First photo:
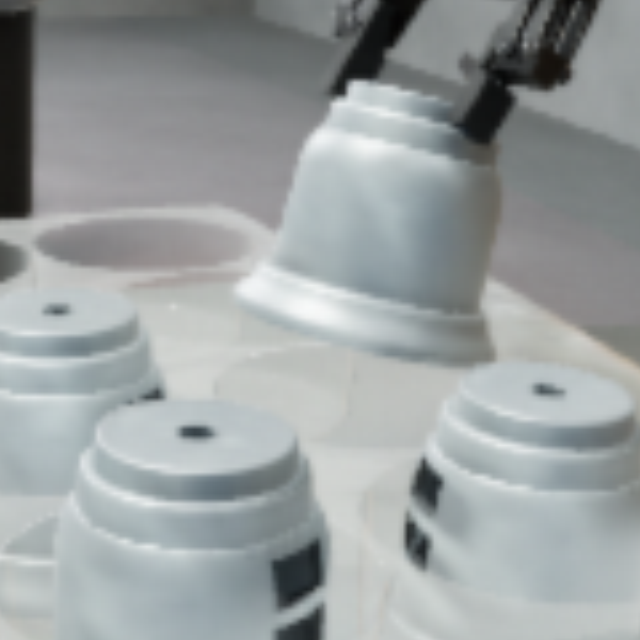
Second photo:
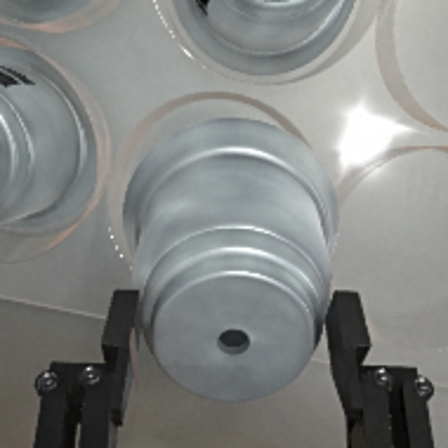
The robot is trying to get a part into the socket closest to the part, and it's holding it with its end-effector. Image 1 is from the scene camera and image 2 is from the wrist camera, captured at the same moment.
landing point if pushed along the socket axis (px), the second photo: (231, 216)
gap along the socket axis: 19.2 mm
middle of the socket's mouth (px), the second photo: (216, 206)
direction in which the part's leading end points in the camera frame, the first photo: [-0.23, 0.90, 0.38]
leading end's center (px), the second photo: (231, 224)
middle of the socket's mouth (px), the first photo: (362, 392)
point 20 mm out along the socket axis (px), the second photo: (215, 214)
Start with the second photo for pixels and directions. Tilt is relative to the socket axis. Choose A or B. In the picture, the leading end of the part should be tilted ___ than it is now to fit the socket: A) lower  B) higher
A
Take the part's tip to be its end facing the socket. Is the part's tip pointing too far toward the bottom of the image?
No
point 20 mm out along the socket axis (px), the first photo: (367, 336)
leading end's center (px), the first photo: (363, 330)
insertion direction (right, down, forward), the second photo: [-0.02, -0.29, 0.96]
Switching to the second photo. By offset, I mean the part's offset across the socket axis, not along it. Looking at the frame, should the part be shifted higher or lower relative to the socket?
Higher
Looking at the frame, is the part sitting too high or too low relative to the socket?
Too low
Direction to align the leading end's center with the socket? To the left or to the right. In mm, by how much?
7.0 mm left
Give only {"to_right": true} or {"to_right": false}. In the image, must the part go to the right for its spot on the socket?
{"to_right": false}
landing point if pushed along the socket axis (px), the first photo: (359, 383)
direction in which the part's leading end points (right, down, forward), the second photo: [-0.03, -0.50, 0.87]
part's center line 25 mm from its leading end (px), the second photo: (232, 251)
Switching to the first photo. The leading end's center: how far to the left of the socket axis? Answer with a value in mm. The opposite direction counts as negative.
1.3
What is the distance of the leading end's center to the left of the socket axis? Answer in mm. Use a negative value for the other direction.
1.3
